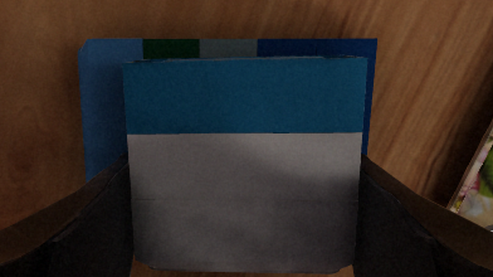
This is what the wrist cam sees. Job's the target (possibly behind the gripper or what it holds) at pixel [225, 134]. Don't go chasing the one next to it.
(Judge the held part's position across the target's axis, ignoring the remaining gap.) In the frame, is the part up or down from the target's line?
It's down from the line in the frame.

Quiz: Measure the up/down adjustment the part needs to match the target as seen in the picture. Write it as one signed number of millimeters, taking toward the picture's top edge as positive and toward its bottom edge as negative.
+3.5 mm

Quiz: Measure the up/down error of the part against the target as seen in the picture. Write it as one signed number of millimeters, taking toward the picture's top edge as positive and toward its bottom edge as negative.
-3.5 mm

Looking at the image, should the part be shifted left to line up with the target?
Yes

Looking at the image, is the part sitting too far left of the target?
No

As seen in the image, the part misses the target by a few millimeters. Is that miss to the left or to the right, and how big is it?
To the right, 6.3 mm
